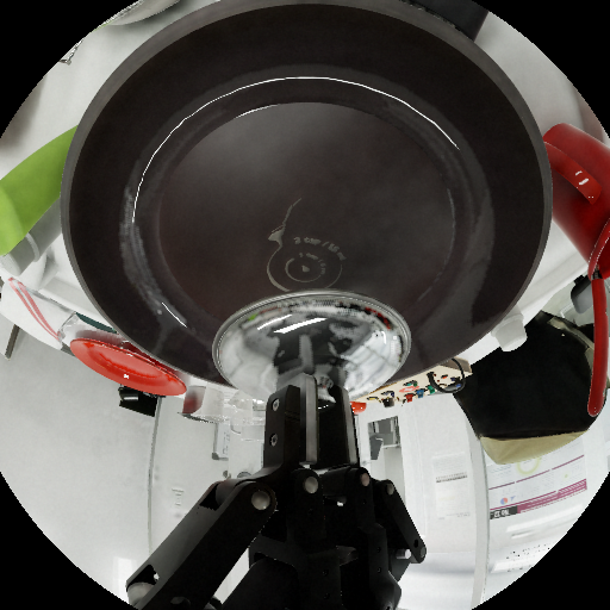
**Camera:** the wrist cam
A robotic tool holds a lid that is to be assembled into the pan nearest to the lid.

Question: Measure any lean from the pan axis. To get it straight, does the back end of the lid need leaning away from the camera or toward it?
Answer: Away from the camera
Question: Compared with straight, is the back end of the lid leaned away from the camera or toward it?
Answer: Toward the camera
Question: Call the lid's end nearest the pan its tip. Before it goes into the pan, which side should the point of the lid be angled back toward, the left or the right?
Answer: It should be angled back toward the right.
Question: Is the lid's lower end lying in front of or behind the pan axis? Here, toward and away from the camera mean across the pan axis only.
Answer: in front
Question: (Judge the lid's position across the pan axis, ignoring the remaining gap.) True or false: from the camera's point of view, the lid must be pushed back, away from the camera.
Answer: True
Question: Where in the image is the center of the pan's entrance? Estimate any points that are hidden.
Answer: (309,325)
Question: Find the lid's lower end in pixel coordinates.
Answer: (313,363)
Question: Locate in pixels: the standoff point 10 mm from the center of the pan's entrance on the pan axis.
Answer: (310,340)
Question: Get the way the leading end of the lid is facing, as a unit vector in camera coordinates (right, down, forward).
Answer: [-0.04, -0.69, 0.72]
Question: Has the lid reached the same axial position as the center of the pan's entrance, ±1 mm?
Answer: no
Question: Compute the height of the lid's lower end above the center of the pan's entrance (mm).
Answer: 31.4 mm
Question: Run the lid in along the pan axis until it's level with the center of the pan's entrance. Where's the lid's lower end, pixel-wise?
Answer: (311,310)
